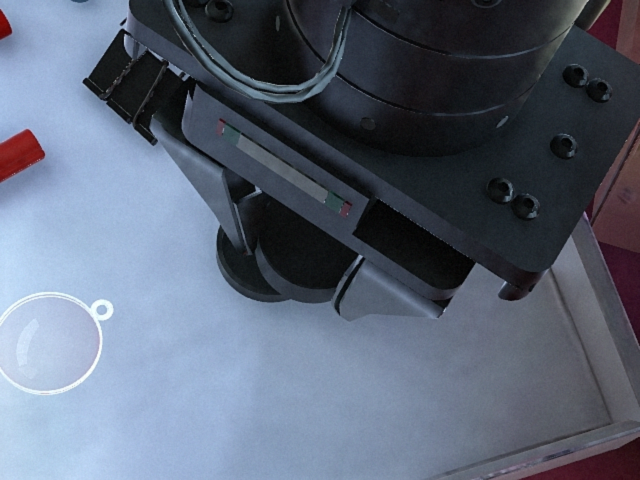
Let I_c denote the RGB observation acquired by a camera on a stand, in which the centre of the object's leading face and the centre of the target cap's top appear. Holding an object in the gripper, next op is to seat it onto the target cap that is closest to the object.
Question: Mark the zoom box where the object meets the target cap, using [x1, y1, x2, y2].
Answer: [110, 140, 440, 470]
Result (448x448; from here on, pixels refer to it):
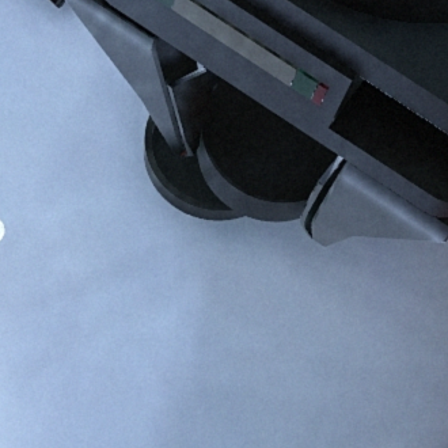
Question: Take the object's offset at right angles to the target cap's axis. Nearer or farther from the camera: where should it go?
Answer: farther
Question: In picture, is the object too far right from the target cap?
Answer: Yes
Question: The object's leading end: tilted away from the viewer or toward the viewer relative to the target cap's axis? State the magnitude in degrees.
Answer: 0.3° away
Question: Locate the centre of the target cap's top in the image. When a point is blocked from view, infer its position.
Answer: (219, 139)
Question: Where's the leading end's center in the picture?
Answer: (272, 150)
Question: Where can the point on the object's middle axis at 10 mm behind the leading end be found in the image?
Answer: (278, 132)
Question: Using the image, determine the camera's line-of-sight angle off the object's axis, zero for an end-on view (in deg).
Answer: 22.0
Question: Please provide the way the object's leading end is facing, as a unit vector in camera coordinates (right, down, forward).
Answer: [-0.12, 0.36, 0.92]
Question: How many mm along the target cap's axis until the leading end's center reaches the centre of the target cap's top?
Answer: 6 mm
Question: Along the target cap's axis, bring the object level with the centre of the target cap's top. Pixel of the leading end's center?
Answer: (269, 161)
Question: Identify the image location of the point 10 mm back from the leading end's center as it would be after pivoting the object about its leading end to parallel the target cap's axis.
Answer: (278, 132)
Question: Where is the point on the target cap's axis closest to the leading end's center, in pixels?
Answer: (222, 127)
